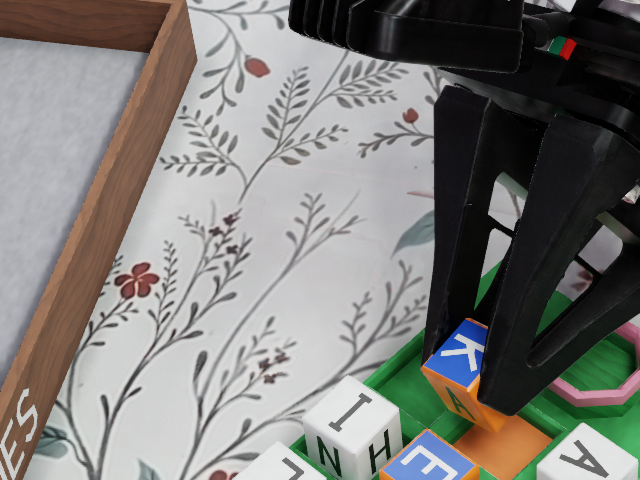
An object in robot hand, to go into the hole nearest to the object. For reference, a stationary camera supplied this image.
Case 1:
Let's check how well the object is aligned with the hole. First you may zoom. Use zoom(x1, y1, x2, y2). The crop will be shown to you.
zoom(390, 270, 600, 480)
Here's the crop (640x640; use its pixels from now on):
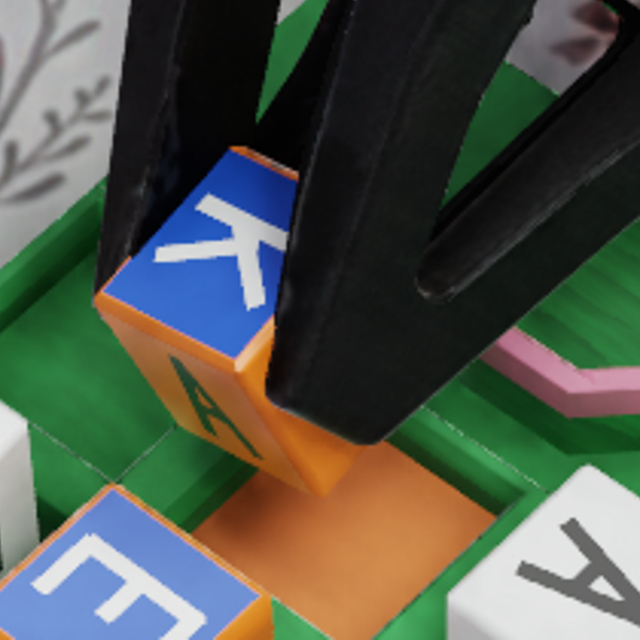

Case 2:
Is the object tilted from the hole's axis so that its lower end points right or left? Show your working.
Lower end at (319, 385)
20 mm back along its center line: (230, 252)
If it were straight, that would be at (314, 247)
The difference has a component of 84.5 px left
At about 11.43 px/mm, that's 84.5 / 11.43 = 7.4 mm
Its top leans asin(7.4 / 20) = 22° that way, so its lower end points right
=> Right

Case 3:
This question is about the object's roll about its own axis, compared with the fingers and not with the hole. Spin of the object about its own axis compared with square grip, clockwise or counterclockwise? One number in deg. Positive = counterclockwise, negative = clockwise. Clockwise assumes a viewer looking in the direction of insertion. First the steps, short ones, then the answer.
Across its lower end, its midline runs from (250, 467) to (388, 304)
Square in the fingers, that would run from (251, 468) to (387, 303)
So it's rolled about 1° clockwise
=> -1

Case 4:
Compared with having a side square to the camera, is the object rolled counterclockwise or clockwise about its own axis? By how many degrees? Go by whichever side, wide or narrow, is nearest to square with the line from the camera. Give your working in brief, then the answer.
Across its lower end, its midline runs from (250, 467) to (388, 304)
Square to the camera, that would run from (227, 446) to (412, 323)
So it's rolled about 22° counterclockwise
=> Counterclockwise, 22°

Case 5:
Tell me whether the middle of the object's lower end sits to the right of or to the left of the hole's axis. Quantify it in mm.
Left, 1.6 mm

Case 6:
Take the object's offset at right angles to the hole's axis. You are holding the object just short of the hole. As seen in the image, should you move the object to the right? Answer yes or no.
Yes

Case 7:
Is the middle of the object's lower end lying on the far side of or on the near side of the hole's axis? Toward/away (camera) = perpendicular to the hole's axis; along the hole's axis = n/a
Far side

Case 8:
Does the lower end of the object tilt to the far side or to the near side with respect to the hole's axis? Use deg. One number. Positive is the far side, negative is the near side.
-3
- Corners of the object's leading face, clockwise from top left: (313, 267), (466, 341), (326, 507), (176, 428)
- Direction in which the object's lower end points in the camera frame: [0.45, 0.64, 0.62]
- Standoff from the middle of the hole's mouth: 16.6 mm
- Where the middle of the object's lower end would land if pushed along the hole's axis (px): (324, 493)
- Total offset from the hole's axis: 2.0 mm
